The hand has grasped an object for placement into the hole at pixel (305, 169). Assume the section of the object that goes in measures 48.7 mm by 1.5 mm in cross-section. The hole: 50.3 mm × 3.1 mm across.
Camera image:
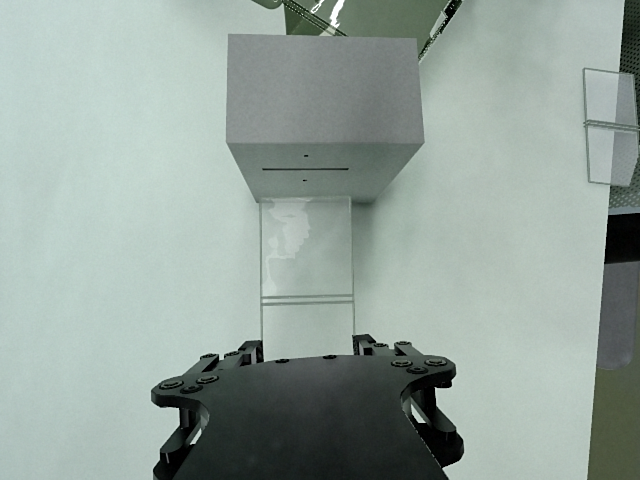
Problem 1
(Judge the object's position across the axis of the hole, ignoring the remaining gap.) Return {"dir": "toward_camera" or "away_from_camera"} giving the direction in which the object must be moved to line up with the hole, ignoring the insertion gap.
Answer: {"dir": "away_from_camera"}
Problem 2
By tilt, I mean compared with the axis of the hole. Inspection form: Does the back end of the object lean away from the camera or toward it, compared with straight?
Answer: The back end leans 5° away from the camera.
